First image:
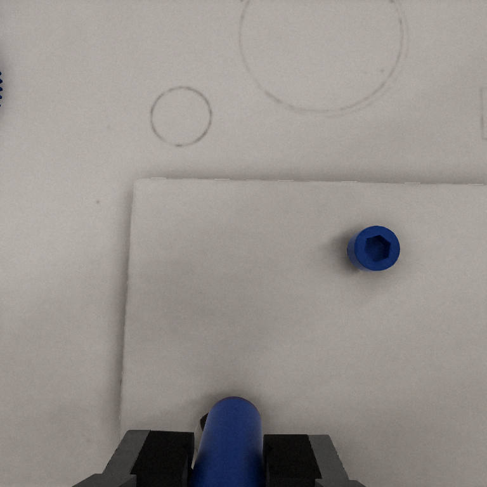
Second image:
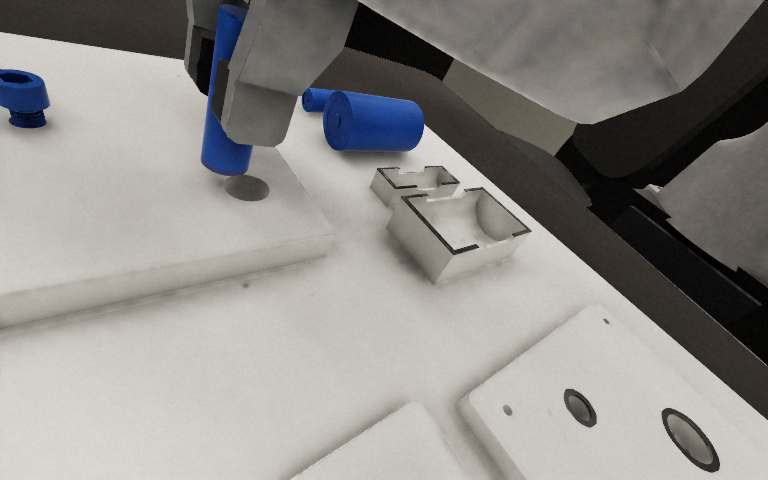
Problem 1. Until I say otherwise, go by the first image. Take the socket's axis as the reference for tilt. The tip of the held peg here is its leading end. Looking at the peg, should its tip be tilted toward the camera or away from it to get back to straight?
away
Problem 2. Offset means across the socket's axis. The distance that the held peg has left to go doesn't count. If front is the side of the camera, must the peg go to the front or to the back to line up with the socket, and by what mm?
To the back, 8.0 mm.
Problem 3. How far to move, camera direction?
8.0 mm away from the camera.
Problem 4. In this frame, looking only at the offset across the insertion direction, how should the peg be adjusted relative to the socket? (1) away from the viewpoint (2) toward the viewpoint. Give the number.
1
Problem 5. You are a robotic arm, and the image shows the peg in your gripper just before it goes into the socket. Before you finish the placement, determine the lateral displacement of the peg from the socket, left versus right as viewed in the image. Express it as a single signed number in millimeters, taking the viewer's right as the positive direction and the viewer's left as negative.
+3.3 mm
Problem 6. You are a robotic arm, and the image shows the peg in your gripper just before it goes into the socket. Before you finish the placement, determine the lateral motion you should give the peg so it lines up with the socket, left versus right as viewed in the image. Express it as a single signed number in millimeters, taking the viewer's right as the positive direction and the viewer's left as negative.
-3.3 mm
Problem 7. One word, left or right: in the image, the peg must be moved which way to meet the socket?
left
